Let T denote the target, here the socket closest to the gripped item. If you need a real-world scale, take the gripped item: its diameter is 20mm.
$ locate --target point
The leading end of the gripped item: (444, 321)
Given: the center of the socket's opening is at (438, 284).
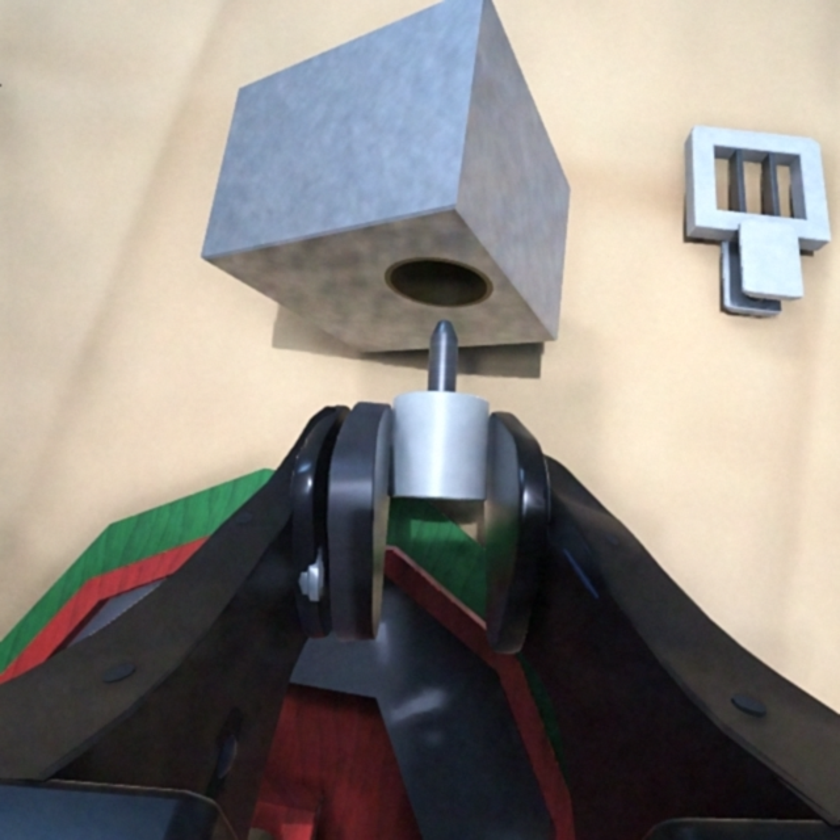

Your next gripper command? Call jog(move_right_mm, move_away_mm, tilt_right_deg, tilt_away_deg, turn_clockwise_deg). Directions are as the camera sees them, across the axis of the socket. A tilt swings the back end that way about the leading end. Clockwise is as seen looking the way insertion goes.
jog(-2.4, 0.0, -5, -2, 0)
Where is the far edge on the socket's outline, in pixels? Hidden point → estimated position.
(436, 304)
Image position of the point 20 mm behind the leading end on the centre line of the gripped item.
(440, 413)
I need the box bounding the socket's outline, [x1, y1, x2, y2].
[390, 260, 487, 305]
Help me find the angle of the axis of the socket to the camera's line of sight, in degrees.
65
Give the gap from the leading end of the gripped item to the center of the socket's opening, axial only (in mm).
8.2
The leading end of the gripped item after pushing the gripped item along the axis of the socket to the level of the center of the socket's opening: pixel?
(449, 286)
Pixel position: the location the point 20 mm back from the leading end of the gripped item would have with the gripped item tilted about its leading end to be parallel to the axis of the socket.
(432, 412)
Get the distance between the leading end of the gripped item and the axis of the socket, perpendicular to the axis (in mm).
2.4
